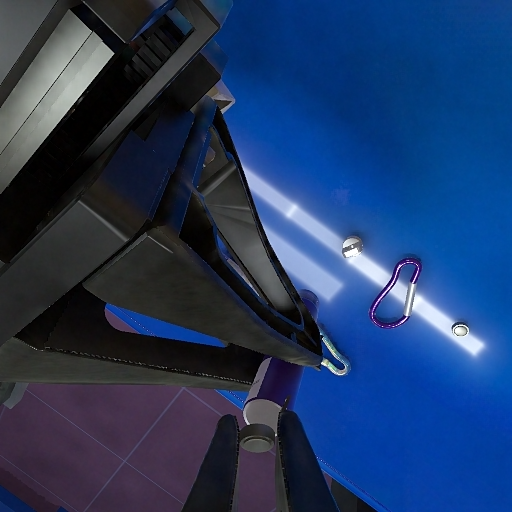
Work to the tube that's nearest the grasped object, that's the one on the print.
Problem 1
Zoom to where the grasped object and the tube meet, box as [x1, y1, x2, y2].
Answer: [200, 380, 300, 480]
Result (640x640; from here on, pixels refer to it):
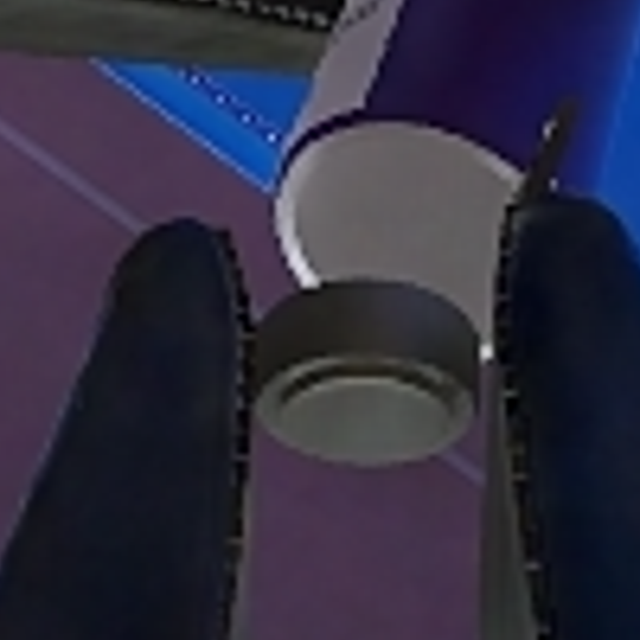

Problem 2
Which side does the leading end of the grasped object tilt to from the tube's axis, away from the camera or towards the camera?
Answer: Towards

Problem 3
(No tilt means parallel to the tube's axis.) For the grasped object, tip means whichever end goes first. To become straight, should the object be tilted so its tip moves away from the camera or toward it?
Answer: It should be tilted so its tip moves away from the camera.

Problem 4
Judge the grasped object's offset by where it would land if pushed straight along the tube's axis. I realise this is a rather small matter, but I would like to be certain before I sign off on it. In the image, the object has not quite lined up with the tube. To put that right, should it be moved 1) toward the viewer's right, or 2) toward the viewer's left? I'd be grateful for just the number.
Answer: 1

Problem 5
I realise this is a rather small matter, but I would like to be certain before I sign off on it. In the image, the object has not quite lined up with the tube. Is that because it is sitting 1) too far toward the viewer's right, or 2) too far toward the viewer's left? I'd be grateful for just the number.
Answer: 2

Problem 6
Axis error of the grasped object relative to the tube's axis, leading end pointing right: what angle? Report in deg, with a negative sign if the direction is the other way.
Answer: -18

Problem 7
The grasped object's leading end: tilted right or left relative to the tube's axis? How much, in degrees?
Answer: 18° left

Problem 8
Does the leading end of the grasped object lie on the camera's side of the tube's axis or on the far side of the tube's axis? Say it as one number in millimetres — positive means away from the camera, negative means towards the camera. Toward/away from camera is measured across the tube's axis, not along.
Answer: 0.5

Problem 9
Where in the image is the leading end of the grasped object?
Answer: (366, 334)

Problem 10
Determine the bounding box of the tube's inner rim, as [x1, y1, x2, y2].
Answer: [295, 136, 552, 345]

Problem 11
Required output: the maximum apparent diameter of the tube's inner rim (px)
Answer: 273

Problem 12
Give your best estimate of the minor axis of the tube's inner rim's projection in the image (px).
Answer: 191

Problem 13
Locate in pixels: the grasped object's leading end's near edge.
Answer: (393, 275)

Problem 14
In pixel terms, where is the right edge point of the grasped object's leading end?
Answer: (478, 347)

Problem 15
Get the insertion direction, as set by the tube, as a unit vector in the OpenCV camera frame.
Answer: [0.28, -0.39, 0.88]

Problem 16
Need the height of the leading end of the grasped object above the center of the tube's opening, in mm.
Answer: 4.8

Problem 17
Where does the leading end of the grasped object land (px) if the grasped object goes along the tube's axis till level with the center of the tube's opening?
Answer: (400, 242)

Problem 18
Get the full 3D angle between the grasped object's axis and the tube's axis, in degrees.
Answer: 20
